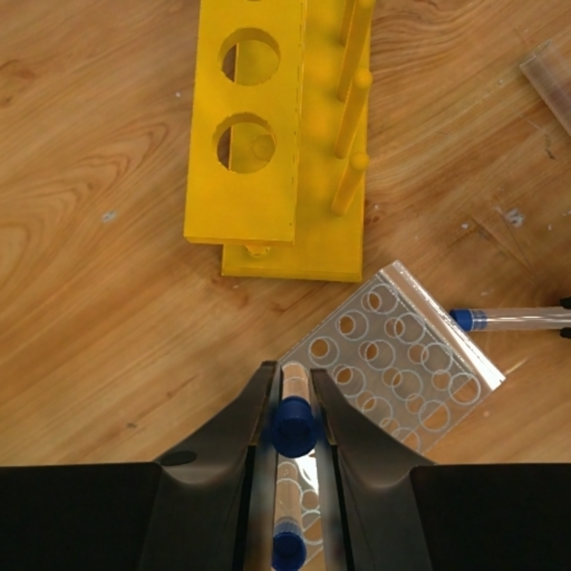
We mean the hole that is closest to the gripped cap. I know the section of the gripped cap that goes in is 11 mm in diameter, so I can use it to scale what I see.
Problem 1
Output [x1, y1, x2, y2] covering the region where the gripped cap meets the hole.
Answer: [260, 360, 380, 480]
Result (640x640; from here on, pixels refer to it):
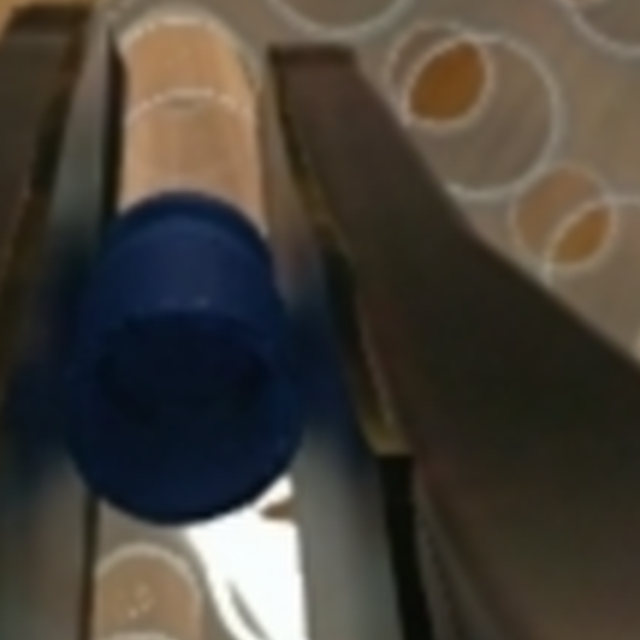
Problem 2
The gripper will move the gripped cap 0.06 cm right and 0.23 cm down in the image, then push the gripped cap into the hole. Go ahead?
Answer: No. That move goes the wrong way. Tilt the gripped cap's tail end 16 deg up in the image, pivoting on its leading end. Shift the gripped cap 0.06 cm right and 0.23 cm up in the image. Then slide it straight in.
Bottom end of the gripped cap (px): (182, 263)
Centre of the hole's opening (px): (190, 180)
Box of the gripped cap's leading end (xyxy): [92, 179, 273, 346]
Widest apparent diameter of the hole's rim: 173 px
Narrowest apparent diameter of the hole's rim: 167 px
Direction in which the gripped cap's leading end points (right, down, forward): [0.03, -0.19, 0.98]
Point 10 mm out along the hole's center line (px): (192, 210)
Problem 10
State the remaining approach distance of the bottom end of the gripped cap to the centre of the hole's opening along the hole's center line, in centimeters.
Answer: Can't tell exactly from nearly end-on: probably 1.00 to 2.60 cm. A side view would help.
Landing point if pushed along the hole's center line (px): (181, 215)
